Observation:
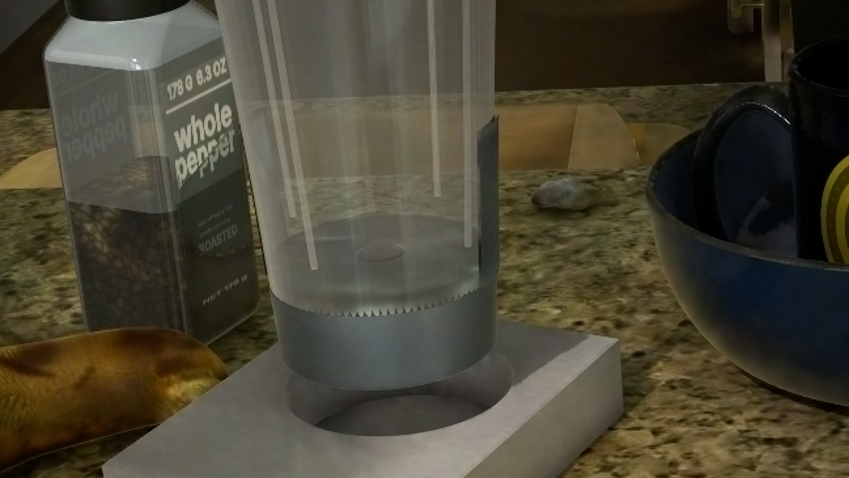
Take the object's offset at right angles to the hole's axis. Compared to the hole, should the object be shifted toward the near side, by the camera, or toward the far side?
Toward the far side, 4.4 mm.
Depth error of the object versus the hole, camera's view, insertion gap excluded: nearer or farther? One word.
nearer
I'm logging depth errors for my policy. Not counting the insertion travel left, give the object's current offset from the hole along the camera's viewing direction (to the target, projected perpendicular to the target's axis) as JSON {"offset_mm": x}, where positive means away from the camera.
{"offset_mm": -4.4}
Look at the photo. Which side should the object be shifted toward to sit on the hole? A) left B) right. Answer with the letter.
B
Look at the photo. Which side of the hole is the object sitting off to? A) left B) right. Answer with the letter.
A
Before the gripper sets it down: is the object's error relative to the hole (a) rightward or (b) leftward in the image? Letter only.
b
